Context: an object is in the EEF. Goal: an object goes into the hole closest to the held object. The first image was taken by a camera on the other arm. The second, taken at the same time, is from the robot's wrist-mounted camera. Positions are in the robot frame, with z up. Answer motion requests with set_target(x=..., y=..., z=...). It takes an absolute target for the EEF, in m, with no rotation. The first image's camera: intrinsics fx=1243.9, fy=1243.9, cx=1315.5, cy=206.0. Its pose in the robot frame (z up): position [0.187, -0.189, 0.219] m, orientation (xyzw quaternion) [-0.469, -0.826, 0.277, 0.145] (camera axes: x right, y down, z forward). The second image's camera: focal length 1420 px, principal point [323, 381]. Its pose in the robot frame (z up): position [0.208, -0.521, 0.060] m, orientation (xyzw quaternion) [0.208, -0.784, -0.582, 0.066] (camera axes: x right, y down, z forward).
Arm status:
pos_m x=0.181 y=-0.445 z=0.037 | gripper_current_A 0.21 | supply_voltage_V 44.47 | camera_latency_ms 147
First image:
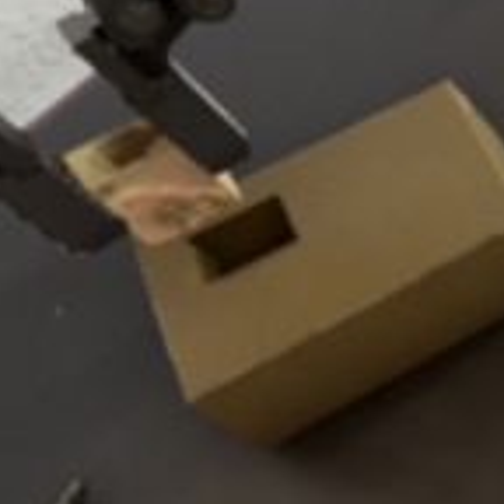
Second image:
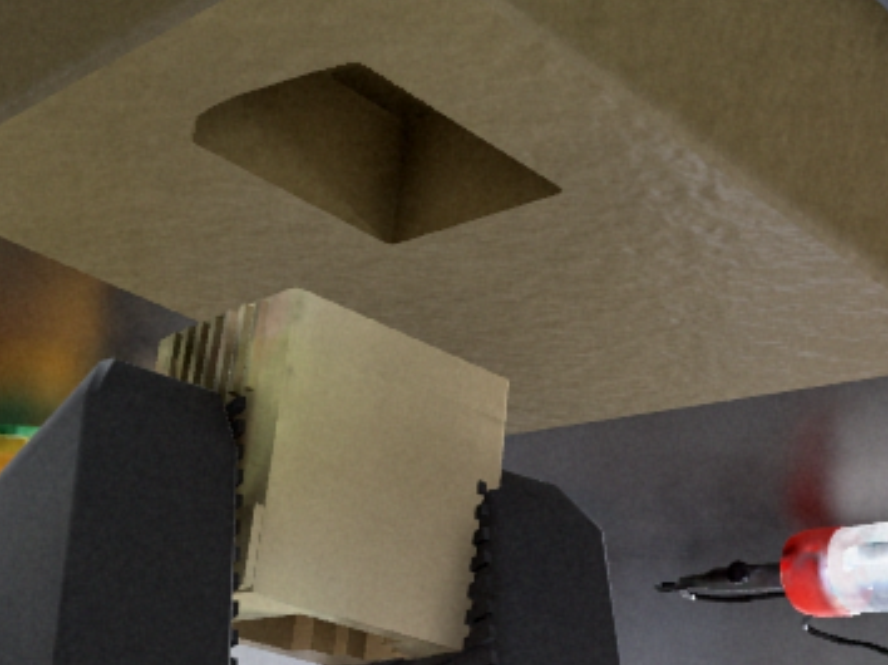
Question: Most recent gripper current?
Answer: 0.21 A

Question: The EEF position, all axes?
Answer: x=0.181 y=-0.445 z=0.037

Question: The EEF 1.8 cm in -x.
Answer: set_target(x=0.163, y=-0.445, z=0.037)
